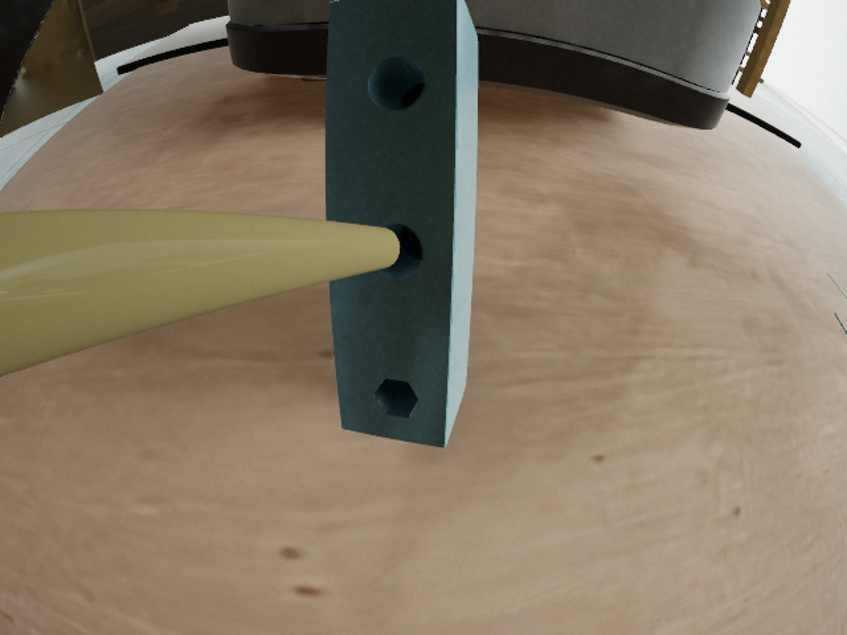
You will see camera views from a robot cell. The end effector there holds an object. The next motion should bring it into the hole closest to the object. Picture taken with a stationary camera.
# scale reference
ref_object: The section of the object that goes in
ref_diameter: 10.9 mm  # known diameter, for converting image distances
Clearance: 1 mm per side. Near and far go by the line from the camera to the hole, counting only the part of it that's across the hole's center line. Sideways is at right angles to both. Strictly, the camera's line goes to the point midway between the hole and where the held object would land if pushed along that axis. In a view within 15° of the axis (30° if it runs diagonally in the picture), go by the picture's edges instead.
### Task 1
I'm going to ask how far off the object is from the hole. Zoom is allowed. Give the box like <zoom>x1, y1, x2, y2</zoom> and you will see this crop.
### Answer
<zoom>230, 170, 450, 390</zoom>
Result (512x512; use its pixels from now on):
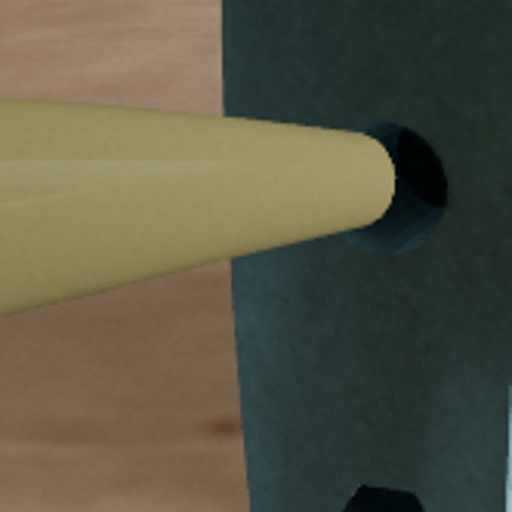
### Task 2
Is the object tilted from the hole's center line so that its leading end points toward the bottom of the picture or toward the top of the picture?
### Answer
Down
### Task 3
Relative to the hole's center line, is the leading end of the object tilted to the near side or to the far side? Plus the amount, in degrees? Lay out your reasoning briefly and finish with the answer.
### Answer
Leading end at (353, 180)
30 mm back along its center line: (99, 197)
If it were straight, that would be at (176, 263)
The difference has a component of 48.2 px to the far side
At about 13.2 px/mm, that's 48.2 / 13.2 = 3.7 mm
Its tail end leans asin(3.7 / 30) = 7° that way, so its leading end points to the near side
Final answer: Near side, 7°
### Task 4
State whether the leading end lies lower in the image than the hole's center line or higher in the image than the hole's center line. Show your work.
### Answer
Leading end at (353, 180), hole at (381, 188)
Gap along the axis ≈ 6.1 mm
Pushed straight in, it lands at (375, 170)
Its miss has a component of 19.4 px toward the top of the picture
Scale that way ≈ 10.38 px/mm
Offset = 19.4 / 10.38 = 1.9 mm
Final answer: Higher
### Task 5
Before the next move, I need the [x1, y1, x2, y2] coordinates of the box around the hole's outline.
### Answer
[319, 122, 446, 254]
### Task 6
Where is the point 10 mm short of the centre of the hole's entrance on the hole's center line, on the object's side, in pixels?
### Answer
(344, 208)
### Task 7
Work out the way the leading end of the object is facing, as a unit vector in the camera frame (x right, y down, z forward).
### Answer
[0.43, -0.18, 0.88]
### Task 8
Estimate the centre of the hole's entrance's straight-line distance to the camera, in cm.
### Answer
8.5 cm
